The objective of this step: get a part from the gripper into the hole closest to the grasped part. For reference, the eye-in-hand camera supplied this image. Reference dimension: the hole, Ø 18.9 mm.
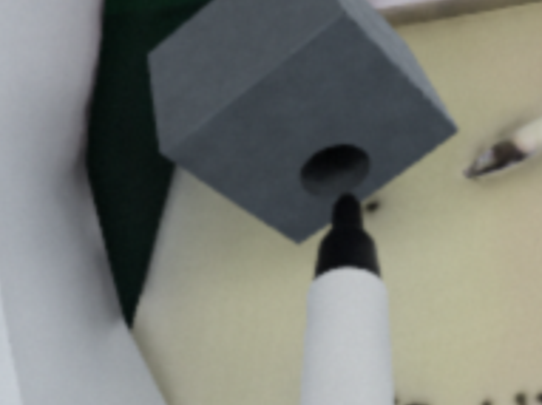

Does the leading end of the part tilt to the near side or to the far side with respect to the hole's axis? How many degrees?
far side, 11.0°
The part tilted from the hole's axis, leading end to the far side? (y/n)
yes
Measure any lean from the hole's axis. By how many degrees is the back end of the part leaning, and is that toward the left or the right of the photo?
13.5°, toward the left.
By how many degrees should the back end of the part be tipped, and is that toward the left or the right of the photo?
13.5°, toward the right.
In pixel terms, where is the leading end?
(347, 196)
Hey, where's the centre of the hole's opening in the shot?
(335, 171)
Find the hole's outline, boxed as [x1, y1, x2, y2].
[299, 144, 370, 197]
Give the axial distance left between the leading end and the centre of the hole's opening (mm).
11 mm
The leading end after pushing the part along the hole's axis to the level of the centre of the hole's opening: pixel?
(335, 166)
